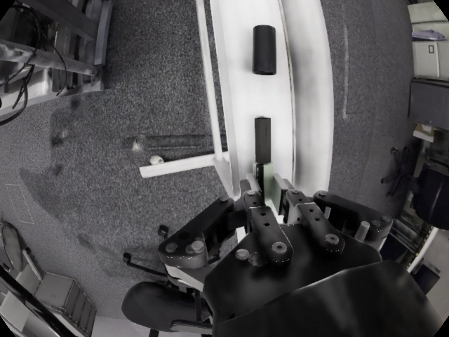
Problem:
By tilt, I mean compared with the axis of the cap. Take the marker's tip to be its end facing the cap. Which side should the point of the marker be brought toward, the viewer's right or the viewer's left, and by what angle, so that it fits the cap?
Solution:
The viewer's right, 5°
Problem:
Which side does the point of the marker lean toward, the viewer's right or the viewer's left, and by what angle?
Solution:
The viewer's left, 5°
